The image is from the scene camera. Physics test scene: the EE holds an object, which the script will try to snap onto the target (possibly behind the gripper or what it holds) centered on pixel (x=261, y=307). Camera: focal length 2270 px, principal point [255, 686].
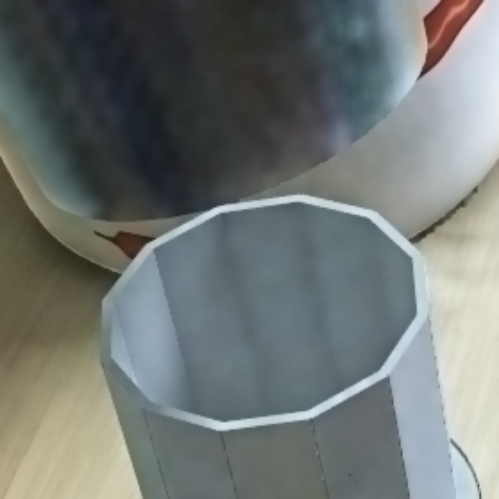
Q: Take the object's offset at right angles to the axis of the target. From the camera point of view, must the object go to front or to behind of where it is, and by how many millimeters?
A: To front, 2.7 mm
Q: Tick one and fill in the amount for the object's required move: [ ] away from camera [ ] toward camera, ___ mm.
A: Toward camera, 2.7 mm
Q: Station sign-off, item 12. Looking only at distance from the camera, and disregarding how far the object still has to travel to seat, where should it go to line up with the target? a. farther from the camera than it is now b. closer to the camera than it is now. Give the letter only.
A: b
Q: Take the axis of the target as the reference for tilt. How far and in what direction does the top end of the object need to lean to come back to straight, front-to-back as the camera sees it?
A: 12° toward the camera
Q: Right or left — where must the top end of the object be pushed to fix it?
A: It must be pushed to the right.
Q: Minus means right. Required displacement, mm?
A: 1.6 mm
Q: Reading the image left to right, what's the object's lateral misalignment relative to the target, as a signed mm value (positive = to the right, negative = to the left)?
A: +1.6 mm
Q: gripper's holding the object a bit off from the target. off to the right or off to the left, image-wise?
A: to the right
